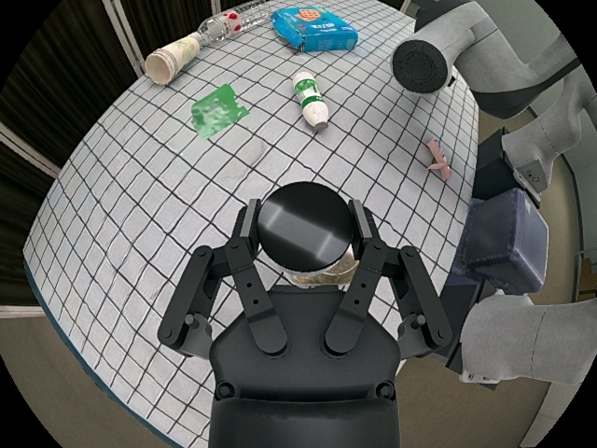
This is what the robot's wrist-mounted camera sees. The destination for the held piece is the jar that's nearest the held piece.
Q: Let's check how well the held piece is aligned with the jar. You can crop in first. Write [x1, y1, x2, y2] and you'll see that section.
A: [190, 90, 440, 340]
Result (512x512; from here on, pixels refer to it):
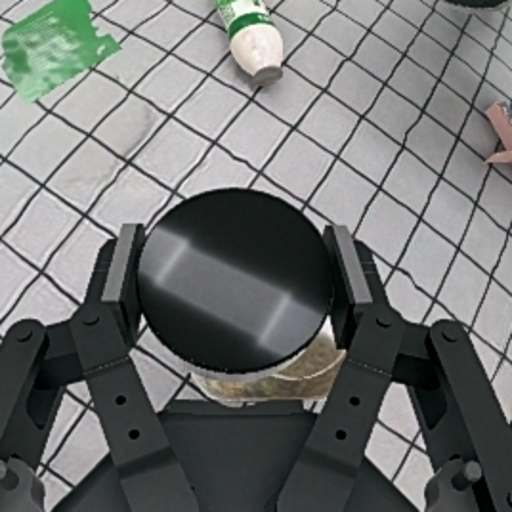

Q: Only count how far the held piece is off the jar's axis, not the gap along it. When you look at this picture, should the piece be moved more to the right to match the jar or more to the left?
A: right

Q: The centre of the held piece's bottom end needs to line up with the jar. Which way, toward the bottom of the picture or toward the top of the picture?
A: Down

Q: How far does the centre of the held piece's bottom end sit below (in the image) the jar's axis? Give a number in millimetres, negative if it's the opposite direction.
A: -3.5

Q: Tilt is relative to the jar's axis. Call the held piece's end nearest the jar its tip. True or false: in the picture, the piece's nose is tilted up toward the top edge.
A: False

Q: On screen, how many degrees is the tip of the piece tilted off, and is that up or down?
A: 7.9°, down
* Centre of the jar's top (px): (297, 317)
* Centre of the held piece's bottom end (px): (234, 291)
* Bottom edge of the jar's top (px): (298, 379)
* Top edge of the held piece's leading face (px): (233, 211)
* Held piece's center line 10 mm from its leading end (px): (235, 280)
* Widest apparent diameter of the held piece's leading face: 181 px
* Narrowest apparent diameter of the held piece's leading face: 170 px
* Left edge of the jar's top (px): (236, 316)
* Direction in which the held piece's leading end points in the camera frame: [0.00, 0.37, 0.93]

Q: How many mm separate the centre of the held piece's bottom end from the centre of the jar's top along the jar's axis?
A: Hard to tell from this far: roughly 22 to 43 mm. A closer look would help.
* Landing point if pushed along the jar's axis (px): (223, 308)
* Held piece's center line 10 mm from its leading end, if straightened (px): (238, 285)
